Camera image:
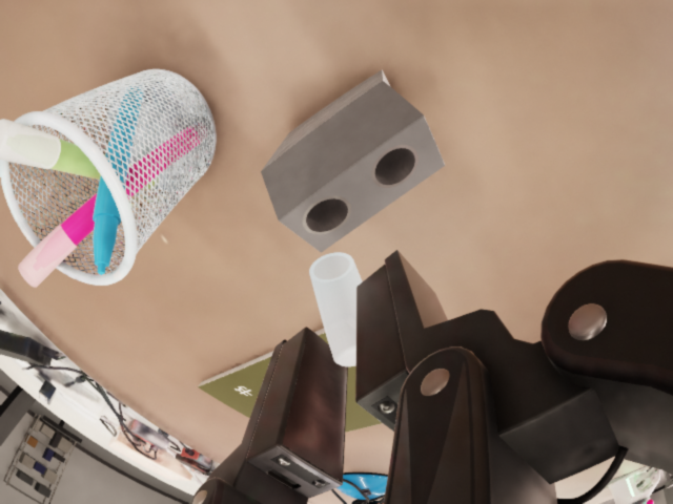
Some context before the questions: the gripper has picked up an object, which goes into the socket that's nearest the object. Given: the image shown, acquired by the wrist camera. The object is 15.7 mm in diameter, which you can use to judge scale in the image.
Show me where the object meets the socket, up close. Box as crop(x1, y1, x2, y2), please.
crop(220, 180, 430, 390)
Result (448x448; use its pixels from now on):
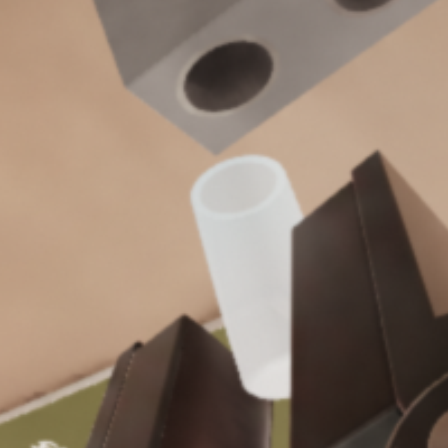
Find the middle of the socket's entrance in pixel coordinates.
(229, 77)
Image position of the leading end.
(238, 188)
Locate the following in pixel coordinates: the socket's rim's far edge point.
(241, 105)
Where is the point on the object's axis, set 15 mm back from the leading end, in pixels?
(265, 268)
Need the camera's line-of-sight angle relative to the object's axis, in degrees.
53
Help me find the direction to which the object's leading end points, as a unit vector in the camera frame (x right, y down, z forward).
[-0.26, -0.73, 0.63]
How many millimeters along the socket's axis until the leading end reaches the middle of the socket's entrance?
26.4 mm
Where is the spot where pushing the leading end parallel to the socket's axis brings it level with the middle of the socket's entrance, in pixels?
(187, 76)
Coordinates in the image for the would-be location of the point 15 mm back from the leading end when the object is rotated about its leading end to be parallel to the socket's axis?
(274, 266)
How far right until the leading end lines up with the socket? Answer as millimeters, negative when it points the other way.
+6.7
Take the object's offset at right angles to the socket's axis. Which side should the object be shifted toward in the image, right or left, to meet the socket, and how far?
Right, 6.7 mm
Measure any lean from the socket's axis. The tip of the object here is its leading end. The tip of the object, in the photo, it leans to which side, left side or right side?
right
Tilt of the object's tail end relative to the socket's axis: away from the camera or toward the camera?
toward
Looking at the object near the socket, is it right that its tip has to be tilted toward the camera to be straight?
Yes
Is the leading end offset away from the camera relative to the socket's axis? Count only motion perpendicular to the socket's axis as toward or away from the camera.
no
